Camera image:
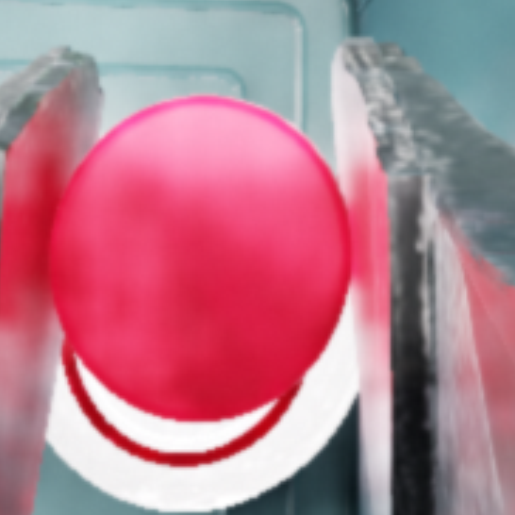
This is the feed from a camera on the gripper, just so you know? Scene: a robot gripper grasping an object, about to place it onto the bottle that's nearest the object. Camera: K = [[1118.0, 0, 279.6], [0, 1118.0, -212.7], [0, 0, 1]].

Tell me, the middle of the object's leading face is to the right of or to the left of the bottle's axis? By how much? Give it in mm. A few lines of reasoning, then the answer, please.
Leading end at [210, 243], bottle at [186, 327]
Gap along the axis ≈ 3.2 mm
Pushed straight on, it lands at [210, 243]
Its miss has a component of 22.3 px to the right
Scale that way ≈ 8.84 px/mm
Offset = 22.3 / 8.84 = 2.5 mm
Answer: 2.5 mm right
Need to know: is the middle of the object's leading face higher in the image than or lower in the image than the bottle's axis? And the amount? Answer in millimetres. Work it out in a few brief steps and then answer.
Leading end at [210, 243], bottle at [186, 327]
Gap along the axis ≈ 3.2 mm
Pushed straight on, it lands at [210, 243]
Its miss has a component of 83.6 px toward the top of the picture
Scale that way ≈ 9.65 px/mm
Offset = 83.6 / 9.65 = 8.7 mm
Answer: 8.7 mm higher
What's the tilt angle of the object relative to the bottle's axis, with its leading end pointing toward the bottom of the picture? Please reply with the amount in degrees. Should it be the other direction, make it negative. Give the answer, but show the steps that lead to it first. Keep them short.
Leading end at [210, 243]
10 mm back along its center line: [202, 250]
If it were straight, that would be at [210, 243]
The difference has a component of 7.3 px toward the bottom of the picture
At about 10.41 px/mm, that's 7.3 / 10.41 = 0.7 mm
Its tail end leans asin(0.7 / 10) = 4° that way, so its leading end points toward the top of the picture
Answer: -4
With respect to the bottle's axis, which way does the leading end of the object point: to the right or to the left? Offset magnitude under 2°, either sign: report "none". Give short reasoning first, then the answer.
Leading end at [210, 243]
10 mm back along its center line: [202, 250]
If it were straight, that would be at [210, 243]
The difference has a component of 8.6 px to the left
At about 9.65 px/mm, that's 8.6 / 9.65 = 0.9 mm
Its tail end leans asin(0.9 / 10) = 5° that way, so its leading end points to the right
Answer: right
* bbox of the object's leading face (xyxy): [70, 97, 351, 401]
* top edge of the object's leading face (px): [213, 97]
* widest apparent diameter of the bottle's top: 247 px
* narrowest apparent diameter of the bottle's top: 220 px
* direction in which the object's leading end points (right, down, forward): [0.03, 0.31, 0.95]
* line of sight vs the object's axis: 6°
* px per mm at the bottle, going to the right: 9.0
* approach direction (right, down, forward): [-0.06, 0.38, 0.92]
